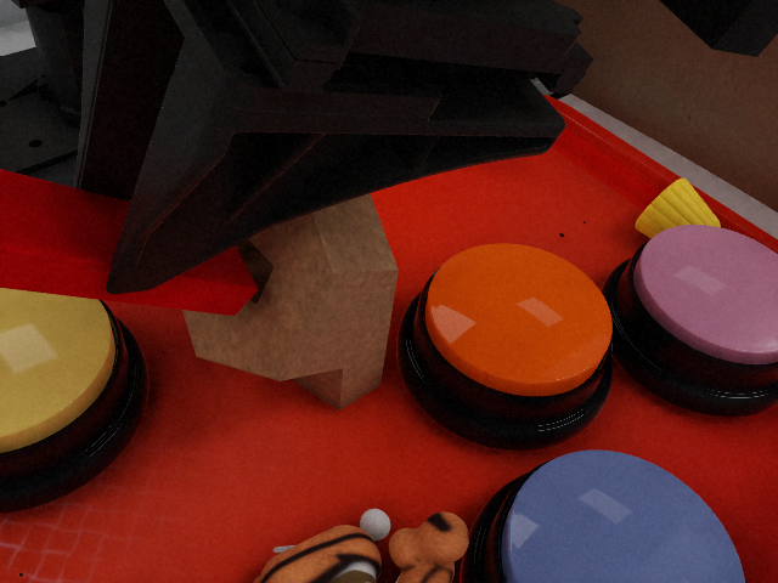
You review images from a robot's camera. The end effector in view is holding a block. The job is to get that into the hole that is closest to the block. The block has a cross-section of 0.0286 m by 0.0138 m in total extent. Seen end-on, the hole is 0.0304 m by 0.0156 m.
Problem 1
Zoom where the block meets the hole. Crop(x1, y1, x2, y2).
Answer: crop(20, 60, 440, 480)
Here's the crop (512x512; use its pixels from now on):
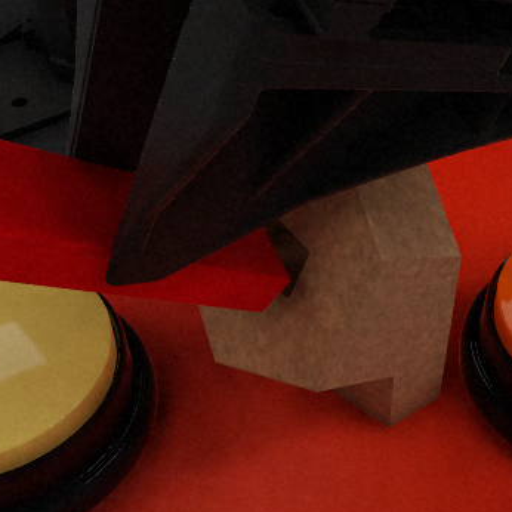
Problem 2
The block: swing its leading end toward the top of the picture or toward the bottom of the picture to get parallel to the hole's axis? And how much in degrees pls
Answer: up, 10°
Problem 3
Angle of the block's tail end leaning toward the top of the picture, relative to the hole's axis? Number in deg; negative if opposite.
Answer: 10
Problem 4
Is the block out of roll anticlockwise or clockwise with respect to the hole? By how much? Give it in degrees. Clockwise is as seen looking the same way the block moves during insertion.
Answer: clockwise, 12°
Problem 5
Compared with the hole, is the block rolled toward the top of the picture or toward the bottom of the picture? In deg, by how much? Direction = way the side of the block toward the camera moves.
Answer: down, 12°
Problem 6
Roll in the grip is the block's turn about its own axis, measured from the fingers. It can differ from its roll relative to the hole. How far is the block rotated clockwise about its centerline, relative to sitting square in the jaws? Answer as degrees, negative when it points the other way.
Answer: -1
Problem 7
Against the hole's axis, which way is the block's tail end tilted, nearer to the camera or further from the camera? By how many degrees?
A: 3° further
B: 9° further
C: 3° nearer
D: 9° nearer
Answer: C
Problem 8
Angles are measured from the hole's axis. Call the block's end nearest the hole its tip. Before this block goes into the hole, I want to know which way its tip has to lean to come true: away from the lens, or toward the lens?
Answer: Toward the lens
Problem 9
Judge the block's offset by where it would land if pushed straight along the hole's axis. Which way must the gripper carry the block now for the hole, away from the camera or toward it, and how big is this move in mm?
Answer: Away from the camera, 2 mm.
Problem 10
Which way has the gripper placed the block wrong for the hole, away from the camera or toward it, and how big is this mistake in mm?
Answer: Toward the camera, 2 mm.
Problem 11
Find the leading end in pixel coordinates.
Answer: (257, 257)
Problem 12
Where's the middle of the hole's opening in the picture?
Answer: (267, 242)
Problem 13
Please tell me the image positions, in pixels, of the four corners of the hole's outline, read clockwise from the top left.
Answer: (247, 187), (310, 252), (287, 299), (227, 234)
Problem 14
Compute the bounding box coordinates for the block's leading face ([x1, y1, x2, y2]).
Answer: [222, 200, 294, 315]
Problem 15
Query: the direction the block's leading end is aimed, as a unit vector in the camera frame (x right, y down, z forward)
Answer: [0.57, 0.12, 0.81]
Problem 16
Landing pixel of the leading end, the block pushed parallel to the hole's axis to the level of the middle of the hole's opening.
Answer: (273, 256)
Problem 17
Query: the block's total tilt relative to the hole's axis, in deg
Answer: 10°
